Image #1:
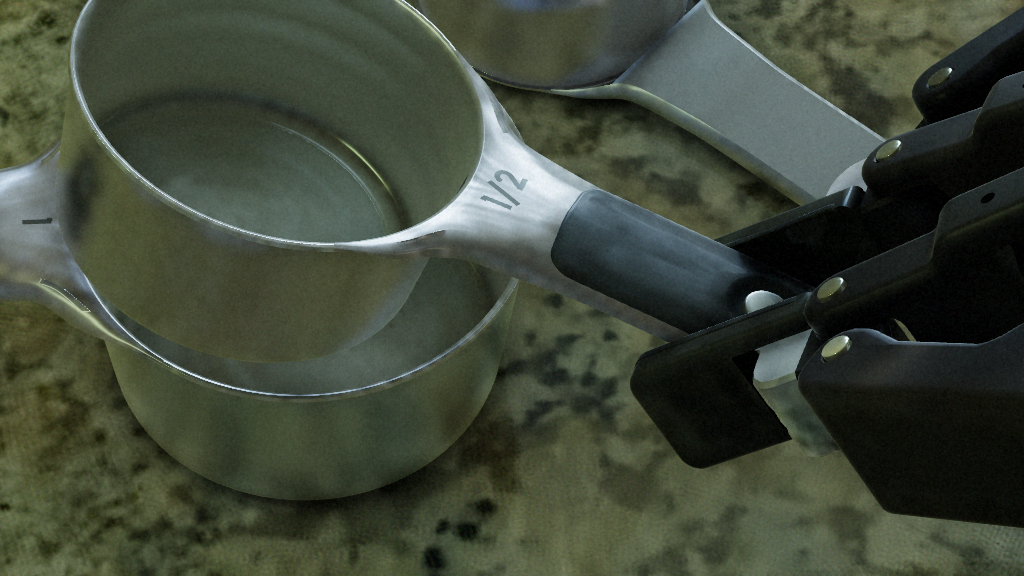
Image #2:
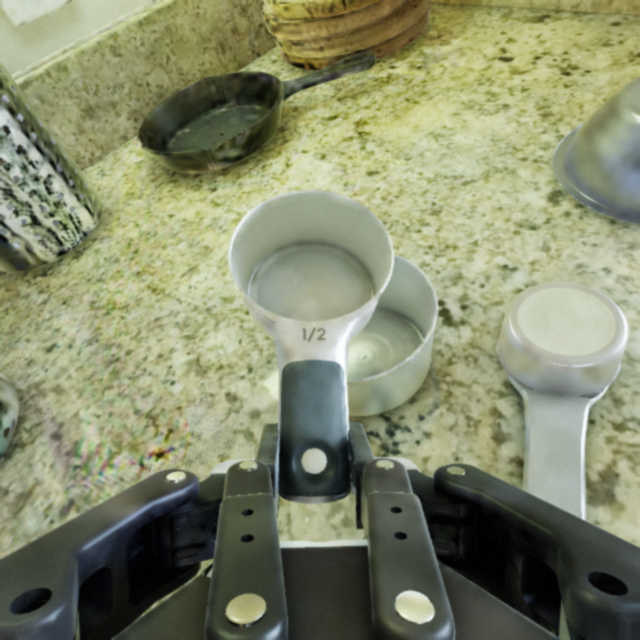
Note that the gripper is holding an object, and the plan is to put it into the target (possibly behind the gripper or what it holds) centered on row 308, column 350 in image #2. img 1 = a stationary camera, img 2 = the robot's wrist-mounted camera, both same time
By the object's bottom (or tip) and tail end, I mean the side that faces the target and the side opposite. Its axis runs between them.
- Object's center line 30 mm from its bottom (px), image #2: (311, 257)
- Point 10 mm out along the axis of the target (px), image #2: (346, 296)
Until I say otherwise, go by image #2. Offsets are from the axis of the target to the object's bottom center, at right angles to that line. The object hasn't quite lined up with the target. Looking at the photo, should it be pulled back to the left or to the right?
It should be pulled back to the right.
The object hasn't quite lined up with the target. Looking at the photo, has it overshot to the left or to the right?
It has overshot to the left.
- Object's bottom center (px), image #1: (237, 227)
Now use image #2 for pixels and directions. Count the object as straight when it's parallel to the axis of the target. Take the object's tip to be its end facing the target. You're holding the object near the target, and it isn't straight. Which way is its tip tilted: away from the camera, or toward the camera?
away
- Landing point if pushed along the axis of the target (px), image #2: (316, 307)
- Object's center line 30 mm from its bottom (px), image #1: (276, 108)
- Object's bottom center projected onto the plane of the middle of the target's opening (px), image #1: (239, 265)
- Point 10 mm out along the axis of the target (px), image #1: (301, 167)
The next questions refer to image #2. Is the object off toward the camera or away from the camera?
away from the camera
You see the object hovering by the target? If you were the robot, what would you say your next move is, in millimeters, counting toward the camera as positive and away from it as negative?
+8 mm
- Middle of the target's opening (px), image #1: (303, 199)
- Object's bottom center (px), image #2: (311, 292)
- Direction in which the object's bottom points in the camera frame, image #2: [-0.02, 0.48, 0.88]
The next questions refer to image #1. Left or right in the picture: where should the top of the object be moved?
Left
